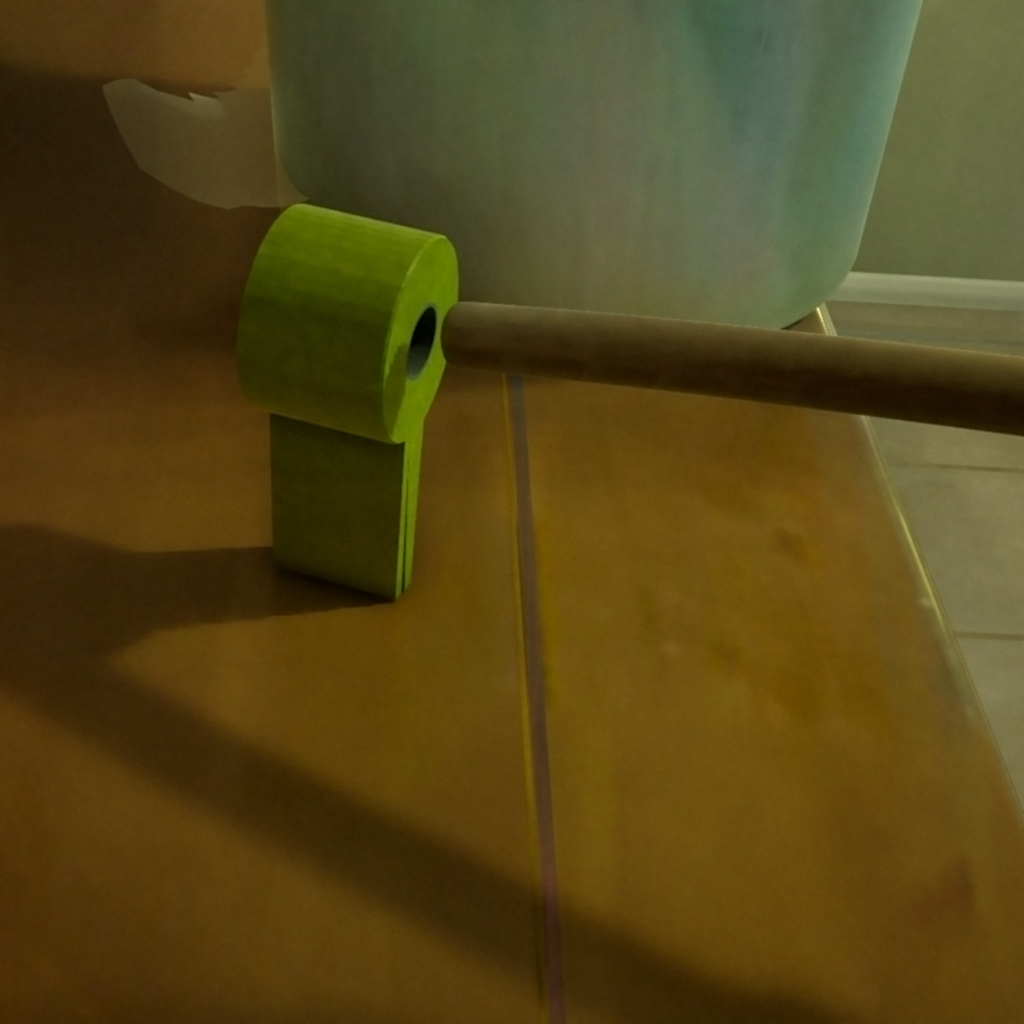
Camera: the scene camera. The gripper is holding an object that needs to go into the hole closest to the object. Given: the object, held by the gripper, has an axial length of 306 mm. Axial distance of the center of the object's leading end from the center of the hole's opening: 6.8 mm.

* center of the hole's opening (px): (422, 341)
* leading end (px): (447, 334)
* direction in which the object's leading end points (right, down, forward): [-0.92, -0.12, 0.36]
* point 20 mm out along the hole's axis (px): (530, 367)
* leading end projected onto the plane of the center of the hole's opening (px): (410, 325)
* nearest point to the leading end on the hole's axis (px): (458, 350)
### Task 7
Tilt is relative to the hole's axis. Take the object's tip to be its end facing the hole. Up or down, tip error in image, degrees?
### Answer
Down 8°
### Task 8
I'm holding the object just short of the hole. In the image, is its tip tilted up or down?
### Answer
Down
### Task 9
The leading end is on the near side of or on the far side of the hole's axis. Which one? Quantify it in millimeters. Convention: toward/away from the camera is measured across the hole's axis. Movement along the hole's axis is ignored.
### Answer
near side, 9.2 mm
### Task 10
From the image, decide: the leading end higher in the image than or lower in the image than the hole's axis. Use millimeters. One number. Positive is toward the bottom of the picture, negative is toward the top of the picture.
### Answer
-2.2
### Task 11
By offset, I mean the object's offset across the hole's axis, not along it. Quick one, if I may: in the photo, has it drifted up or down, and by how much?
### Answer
Up, 2.2 mm
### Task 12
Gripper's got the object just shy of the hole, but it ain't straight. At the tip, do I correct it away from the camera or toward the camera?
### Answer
Toward
